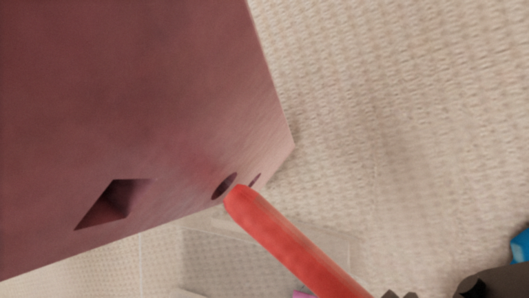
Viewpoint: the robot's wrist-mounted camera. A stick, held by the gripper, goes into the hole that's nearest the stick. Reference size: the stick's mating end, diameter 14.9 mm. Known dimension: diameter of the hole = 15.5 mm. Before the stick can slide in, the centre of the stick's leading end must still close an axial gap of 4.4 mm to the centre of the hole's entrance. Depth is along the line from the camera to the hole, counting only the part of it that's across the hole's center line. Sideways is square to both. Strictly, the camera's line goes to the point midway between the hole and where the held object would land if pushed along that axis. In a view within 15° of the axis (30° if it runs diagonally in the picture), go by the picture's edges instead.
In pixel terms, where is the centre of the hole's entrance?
(224, 186)
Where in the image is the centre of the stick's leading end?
(230, 191)
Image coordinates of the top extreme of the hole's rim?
(237, 172)
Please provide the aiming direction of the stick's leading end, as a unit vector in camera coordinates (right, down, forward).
[-0.74, -0.66, 0.10]
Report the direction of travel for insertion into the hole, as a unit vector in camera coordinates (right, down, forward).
[-0.76, -0.62, 0.21]
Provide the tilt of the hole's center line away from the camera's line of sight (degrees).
76°
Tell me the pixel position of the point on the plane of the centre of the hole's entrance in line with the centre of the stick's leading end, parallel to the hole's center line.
(222, 184)
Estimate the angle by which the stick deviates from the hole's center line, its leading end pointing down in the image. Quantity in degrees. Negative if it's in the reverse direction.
-1
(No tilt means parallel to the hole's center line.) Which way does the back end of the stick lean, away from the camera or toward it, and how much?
Away from the camera, 7 degrees.
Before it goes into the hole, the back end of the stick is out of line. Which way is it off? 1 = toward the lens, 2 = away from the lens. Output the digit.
2
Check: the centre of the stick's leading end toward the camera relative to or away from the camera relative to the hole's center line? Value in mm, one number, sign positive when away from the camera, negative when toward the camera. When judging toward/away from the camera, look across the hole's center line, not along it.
-3.5
